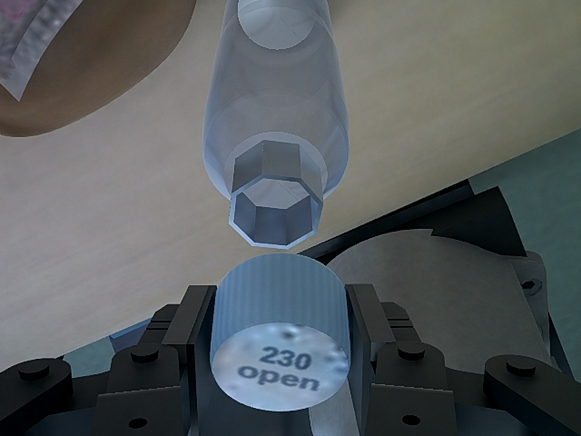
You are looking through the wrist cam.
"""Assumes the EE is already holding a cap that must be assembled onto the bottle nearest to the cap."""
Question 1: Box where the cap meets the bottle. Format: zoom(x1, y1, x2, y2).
zoom(130, 146, 420, 436)
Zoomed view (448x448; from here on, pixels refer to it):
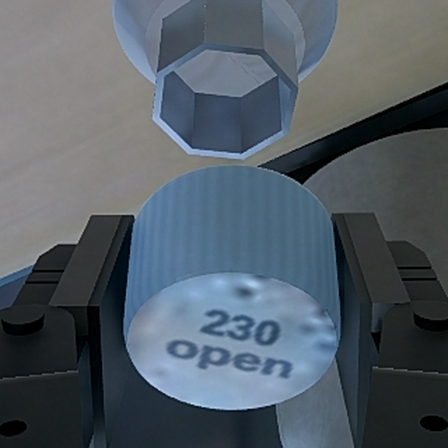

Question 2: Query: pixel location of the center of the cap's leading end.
[233, 239]

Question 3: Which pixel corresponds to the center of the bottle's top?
[224, 104]

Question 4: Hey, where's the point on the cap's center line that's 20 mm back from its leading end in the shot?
[232, 333]

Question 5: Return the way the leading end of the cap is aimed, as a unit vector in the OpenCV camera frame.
[0.00, -0.60, 0.80]

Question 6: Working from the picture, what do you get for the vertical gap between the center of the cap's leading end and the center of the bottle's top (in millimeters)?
30.4 mm

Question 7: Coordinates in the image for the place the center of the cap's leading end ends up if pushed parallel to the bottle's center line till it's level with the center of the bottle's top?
[233, 125]

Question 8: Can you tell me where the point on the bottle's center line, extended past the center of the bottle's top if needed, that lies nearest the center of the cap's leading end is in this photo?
[223, 217]

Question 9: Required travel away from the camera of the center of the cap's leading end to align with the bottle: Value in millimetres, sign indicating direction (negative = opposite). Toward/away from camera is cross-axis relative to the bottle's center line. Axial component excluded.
-5.1

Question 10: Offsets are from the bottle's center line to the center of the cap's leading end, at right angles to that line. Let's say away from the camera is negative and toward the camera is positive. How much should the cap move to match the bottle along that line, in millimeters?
+5.1 mm

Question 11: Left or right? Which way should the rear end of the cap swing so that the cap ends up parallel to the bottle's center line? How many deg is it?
Right, 1 degree

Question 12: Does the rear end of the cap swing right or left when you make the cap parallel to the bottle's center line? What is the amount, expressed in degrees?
Right, 1 degree
